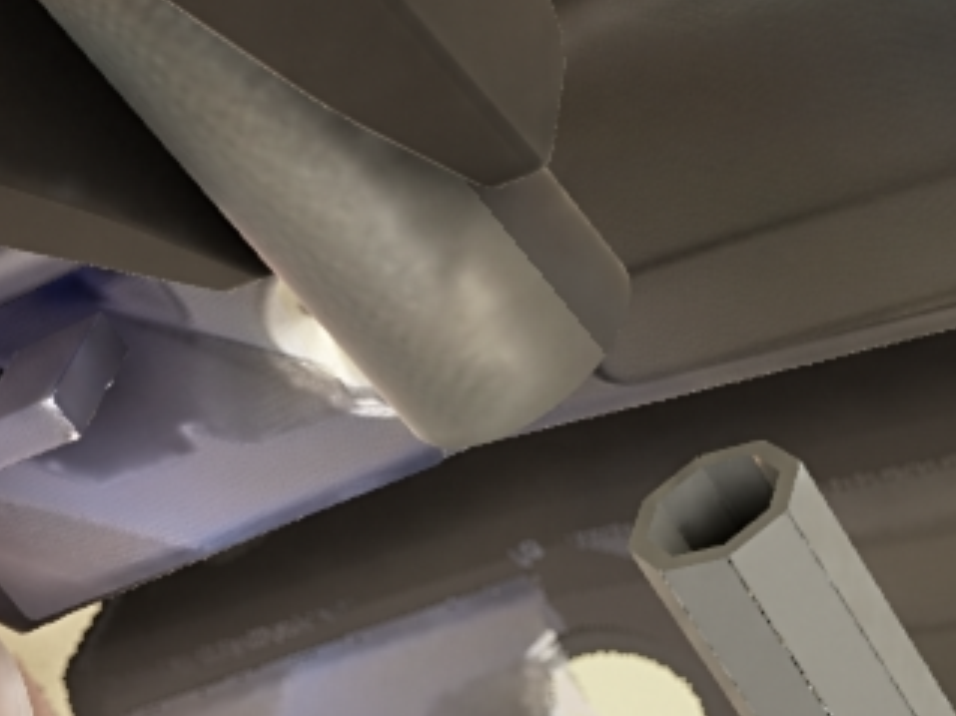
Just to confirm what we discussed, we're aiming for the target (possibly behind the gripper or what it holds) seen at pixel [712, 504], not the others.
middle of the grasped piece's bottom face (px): (514, 346)
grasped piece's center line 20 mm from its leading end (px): (332, 124)
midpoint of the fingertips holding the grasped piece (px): (379, 198)
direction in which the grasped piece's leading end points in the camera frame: [0.61, 0.65, 0.46]
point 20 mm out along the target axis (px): (566, 278)
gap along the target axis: 18.4 mm
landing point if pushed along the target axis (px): (650, 550)
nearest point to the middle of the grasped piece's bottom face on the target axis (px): (579, 297)

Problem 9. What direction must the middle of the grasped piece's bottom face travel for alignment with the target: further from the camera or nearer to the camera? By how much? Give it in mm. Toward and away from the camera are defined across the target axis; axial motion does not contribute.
further, 0.8 mm

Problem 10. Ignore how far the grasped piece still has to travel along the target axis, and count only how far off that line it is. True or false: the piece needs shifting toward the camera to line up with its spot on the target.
False

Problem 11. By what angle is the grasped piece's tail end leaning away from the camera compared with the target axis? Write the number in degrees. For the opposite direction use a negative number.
-6

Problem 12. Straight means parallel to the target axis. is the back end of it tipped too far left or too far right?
left

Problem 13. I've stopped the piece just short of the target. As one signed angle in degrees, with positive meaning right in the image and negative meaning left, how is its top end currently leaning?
-5°
